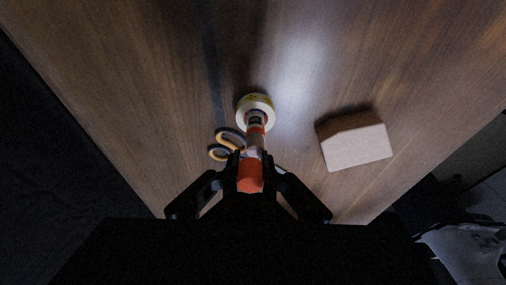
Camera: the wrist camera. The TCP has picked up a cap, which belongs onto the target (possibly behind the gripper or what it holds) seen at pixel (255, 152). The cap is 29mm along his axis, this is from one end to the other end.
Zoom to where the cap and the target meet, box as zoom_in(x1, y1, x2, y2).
zoom_in(220, 120, 320, 220)
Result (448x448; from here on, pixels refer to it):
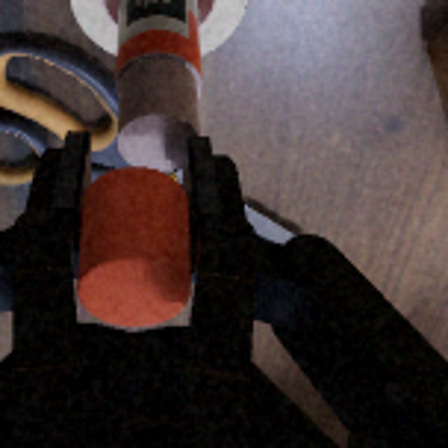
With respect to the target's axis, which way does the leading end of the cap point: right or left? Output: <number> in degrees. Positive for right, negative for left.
0
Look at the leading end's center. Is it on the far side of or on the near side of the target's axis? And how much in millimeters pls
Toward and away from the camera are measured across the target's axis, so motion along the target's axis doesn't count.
Near side, 3 mm
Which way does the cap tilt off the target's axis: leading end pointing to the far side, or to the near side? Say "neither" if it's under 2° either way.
Far side
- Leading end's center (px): [136, 203]
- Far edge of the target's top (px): [157, 172]
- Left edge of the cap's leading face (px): [84, 203]
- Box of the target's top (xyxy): [116, 113, 200, 172]
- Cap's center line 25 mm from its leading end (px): [134, 281]
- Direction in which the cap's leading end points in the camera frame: [0.01, -0.63, 0.78]
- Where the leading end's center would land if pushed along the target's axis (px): [137, 135]
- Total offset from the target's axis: 7 mm
